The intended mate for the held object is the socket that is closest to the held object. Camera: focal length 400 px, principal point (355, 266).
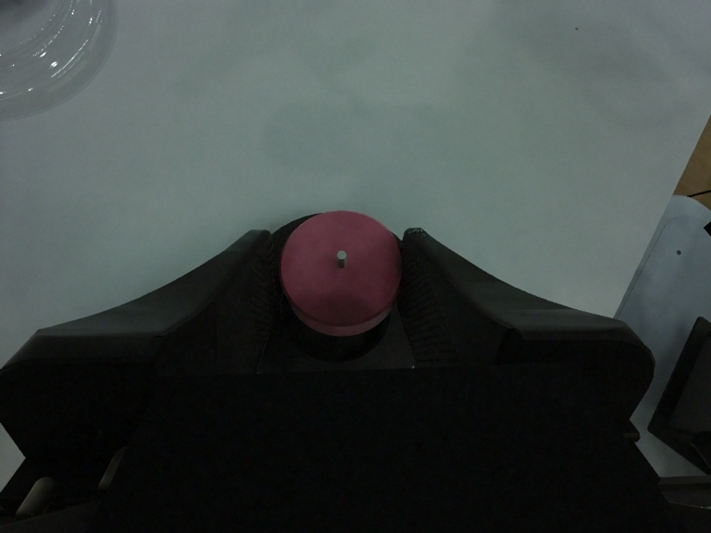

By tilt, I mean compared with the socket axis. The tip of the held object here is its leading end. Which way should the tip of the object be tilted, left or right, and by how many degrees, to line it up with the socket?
Left, 7.6 degrees

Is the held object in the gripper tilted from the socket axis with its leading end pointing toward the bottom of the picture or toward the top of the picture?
down

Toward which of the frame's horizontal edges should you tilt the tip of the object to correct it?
Toward the top edge

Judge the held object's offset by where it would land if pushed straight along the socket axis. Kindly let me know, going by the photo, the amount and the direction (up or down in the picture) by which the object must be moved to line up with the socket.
Down, 7 mm

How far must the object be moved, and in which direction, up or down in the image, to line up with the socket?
7 mm down
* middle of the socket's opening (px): (337, 305)
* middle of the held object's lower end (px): (342, 280)
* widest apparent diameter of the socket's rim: 112 px
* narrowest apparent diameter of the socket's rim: 110 px
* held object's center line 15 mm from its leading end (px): (341, 261)
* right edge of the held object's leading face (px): (399, 279)
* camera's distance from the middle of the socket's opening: 13.4 cm
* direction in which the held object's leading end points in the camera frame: [-0.02, 0.38, 0.93]

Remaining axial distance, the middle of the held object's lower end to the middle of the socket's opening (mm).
Unclear when looking along the axis: about 1 to 15 mm. A side view would settle it.
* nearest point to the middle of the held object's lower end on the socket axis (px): (340, 303)
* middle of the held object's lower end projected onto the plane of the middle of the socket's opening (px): (339, 284)
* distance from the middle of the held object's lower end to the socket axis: 7 mm
